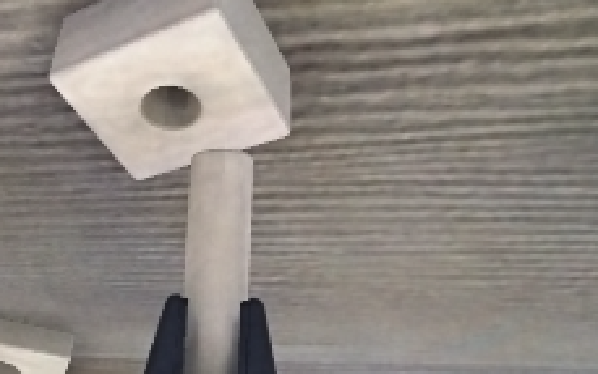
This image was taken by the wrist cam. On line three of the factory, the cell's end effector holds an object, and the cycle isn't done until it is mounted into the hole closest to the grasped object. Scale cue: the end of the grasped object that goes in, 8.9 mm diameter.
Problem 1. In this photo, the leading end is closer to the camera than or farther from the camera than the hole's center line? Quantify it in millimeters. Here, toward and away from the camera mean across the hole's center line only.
Closer, 5.4 mm

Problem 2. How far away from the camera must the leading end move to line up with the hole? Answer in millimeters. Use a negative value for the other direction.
5.4

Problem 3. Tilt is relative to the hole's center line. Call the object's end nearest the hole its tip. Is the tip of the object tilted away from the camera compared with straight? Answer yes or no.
no

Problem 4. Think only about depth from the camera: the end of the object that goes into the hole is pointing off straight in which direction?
Toward the camera

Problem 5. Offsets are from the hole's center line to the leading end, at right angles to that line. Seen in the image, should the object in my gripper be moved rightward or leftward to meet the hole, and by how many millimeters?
Leftward, 8.4 mm

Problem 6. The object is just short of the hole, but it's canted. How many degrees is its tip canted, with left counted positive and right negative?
+3°

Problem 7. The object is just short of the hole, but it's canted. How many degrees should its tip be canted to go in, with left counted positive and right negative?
-3°
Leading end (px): [221, 156]
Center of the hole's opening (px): [170, 110]
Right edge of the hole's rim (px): [201, 112]
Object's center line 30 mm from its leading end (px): [213, 367]
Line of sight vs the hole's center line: 45 deg

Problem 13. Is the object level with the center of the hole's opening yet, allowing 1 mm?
No
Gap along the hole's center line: 13.7 mm
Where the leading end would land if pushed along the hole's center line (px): [226, 89]
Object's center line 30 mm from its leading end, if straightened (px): [210, 345]
